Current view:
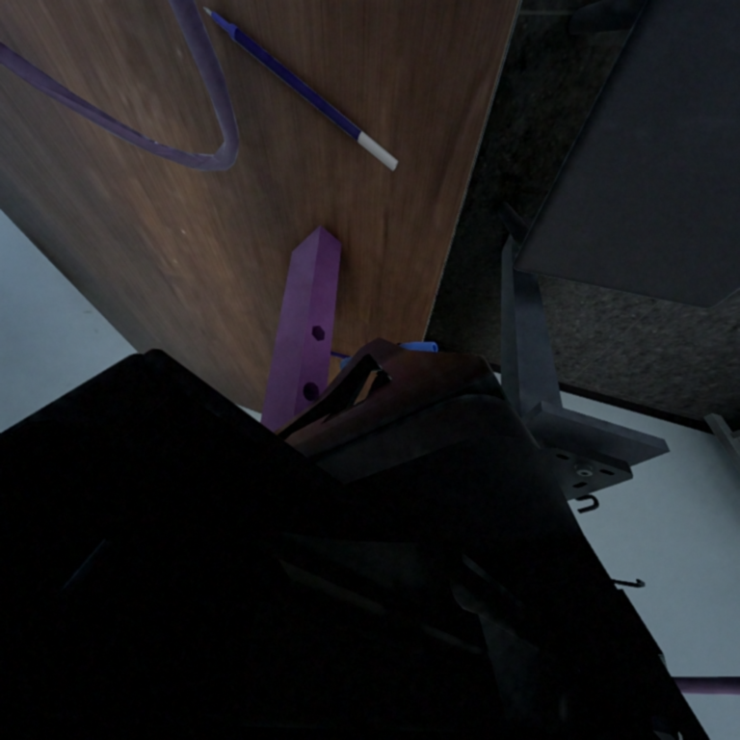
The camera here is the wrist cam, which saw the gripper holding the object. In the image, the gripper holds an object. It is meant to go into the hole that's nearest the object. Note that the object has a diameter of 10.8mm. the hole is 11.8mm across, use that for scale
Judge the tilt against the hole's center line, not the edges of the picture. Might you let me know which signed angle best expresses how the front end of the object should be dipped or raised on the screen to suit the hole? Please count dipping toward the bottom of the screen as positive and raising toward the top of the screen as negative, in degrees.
+3°

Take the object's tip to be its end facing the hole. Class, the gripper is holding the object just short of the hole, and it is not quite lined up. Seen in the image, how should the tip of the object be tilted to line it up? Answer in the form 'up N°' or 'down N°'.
down 3°

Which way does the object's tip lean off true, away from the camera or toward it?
Away

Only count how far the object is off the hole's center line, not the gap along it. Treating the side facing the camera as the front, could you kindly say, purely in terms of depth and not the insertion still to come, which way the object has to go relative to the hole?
Toward the front

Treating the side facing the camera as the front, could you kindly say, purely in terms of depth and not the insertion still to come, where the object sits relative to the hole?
Behind it

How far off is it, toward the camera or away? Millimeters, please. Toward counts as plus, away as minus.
-3.8 mm

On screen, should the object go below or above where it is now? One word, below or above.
below
